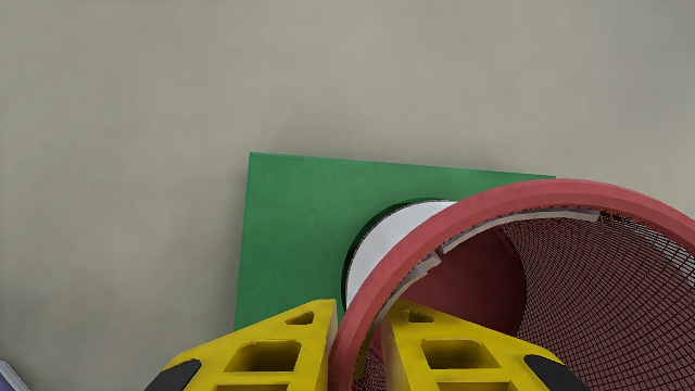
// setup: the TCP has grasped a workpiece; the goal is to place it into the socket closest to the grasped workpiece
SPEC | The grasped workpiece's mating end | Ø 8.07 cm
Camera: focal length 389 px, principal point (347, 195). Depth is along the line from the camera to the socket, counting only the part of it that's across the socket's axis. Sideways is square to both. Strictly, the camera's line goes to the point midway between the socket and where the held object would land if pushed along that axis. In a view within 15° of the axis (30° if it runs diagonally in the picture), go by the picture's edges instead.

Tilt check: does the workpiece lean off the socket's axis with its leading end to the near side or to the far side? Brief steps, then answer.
Leading end at (436, 290)
30 mm back along its center line: (456, 311)
If it were straight, that would be at (463, 301)
The difference has a component of 2.4 px to the near side
At about 2.7 px/mm, that's 2.4 / 2.7 = 0.9 mm
Its tail end leans asin(0.9 / 30) = 2° that way, so its leading end points to the far side
So: Far side

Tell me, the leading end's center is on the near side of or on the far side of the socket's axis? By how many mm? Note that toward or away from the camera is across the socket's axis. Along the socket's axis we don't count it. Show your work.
Leading end at (436, 290), socket at (429, 286)
Gap along the axis ≈ 13.5 mm
Pushed straight in, it lands at (427, 286)
Its miss has a component of 2.6 px to the near side
Scale that way ≈ 2.07 px/mm
Offset = 2.6 / 2.07 = 1.3 mm
So: 1.3 mm to the near side

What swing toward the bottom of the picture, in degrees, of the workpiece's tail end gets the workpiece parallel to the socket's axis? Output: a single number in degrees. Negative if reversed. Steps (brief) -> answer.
Leading end at (436, 290)
30 mm back along its center line: (456, 311)
If it were straight, that would be at (463, 301)
The difference has a component of 11.7 px toward the bottom of the picture
At about 2.79 px/mm, that's 11.7 / 2.79 = 4.2 mm
Its tail end leans asin(4.2 / 30) = 8° that way, so its leading end points toward the top of the picture
So: -8
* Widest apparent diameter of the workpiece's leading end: 181 px
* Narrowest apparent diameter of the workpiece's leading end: 178 px
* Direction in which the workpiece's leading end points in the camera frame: [-0.02, -0.01, 1.00]
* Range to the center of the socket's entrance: 19.4 cm
